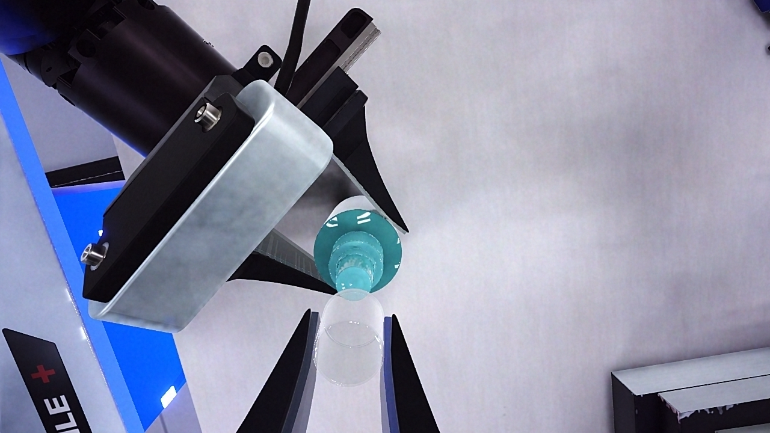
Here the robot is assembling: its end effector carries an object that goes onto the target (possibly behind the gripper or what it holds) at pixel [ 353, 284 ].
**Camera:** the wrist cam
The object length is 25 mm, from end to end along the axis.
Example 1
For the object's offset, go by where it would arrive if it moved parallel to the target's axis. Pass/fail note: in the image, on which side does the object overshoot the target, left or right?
Right
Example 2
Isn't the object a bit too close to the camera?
No
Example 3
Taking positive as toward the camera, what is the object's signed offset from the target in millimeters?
-2.5 mm
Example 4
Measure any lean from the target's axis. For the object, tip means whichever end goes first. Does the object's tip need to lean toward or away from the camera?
It needs to lean toward the camera.
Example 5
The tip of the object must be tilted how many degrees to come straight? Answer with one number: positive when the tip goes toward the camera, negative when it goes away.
+3°
